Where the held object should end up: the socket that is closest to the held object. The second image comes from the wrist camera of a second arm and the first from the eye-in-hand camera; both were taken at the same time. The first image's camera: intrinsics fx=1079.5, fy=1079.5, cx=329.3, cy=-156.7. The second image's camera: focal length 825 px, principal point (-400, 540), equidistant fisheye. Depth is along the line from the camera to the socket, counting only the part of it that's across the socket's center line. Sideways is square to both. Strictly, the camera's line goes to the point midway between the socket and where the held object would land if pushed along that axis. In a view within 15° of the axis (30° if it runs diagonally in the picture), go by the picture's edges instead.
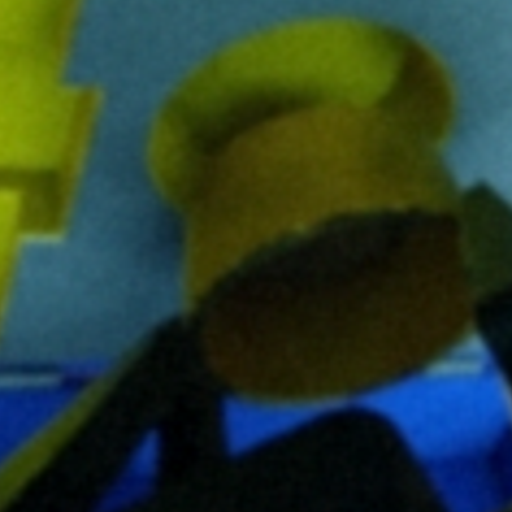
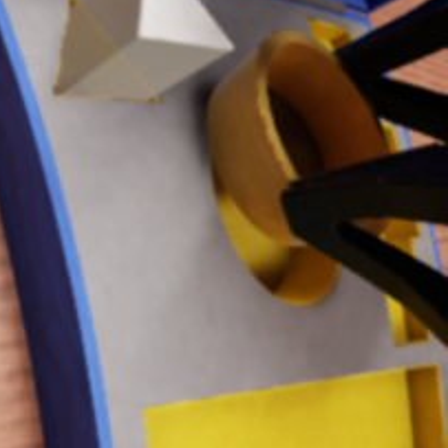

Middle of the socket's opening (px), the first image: (307, 137)
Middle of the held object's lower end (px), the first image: (315, 193)
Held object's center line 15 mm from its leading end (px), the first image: (333, 260)
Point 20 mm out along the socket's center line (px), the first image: (329, 225)
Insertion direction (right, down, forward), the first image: [-0.21, -0.55, 0.81]
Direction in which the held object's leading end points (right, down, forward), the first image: [-0.22, -0.56, 0.80]
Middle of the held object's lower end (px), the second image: (269, 160)
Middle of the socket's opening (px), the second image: (282, 203)
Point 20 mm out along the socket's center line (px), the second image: (331, 186)
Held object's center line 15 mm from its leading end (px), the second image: (304, 144)
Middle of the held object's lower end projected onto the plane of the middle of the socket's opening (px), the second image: (262, 162)
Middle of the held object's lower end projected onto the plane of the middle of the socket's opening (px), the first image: (312, 180)

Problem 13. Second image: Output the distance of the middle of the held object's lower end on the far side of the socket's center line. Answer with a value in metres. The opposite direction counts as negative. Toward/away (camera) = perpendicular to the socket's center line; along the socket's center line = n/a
-0.002

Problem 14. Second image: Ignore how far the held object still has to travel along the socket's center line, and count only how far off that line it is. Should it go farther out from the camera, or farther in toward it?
Farther out from the camera, 2 mm.
